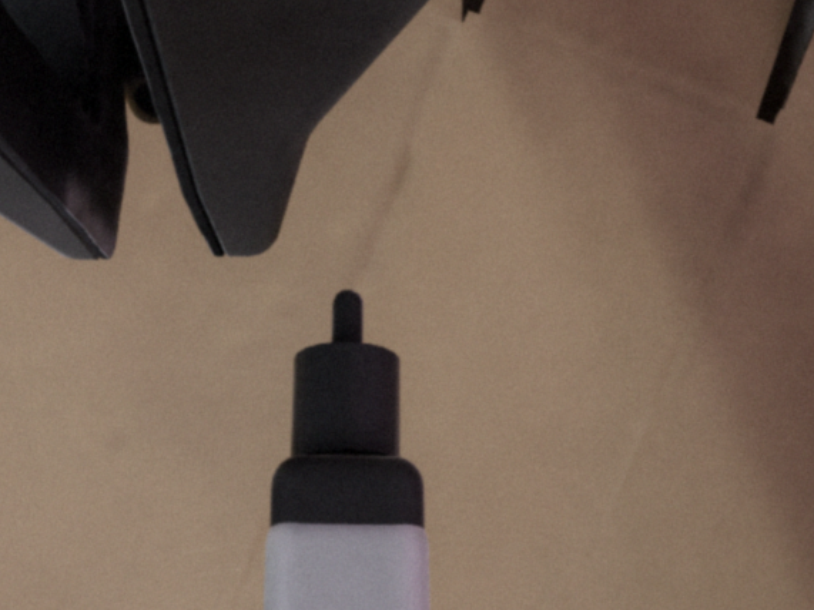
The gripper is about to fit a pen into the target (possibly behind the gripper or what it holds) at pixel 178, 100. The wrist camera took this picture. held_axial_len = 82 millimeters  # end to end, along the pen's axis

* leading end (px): (348, 290)
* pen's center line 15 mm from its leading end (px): (346, 449)
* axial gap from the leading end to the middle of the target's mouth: 20.6 mm
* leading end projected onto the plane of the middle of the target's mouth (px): (352, 78)
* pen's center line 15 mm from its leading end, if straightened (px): (344, 455)
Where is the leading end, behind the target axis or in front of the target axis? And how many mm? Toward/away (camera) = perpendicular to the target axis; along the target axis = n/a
7.6 mm in front
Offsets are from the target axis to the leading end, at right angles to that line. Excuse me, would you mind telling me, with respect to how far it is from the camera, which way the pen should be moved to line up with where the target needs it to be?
Farther from the camera
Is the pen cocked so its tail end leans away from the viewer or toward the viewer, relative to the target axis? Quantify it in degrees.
10° toward
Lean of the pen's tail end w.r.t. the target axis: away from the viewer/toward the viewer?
toward
